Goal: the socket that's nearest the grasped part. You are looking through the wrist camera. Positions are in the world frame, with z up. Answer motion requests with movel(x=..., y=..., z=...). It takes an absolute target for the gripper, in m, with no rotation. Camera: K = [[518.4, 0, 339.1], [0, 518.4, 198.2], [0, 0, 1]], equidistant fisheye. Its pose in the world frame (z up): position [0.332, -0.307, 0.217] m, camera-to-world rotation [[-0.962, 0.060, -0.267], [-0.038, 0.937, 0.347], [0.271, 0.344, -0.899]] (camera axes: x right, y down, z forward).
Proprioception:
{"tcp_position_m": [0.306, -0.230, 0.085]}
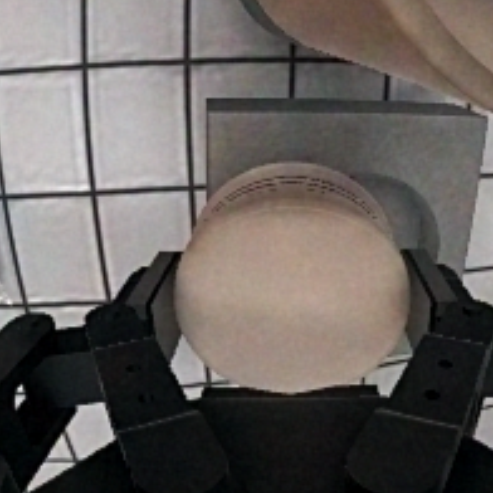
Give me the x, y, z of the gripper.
[0.306, -0.230, 0.085]

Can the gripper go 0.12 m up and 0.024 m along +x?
movel(x=0.330, y=-0.230, z=0.205)

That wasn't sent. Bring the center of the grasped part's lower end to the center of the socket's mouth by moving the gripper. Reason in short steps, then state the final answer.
Now at [0.306, -0.230, 0.085]
Move by [-0.028, 0.012, -0.018]
x: 0.306 - 0.028 = 0.278
y: -0.230 + 0.012 = -0.218
z: 0.085 - 0.018 = 0.067
Answer: movel(x=0.278, y=-0.218, z=0.067)
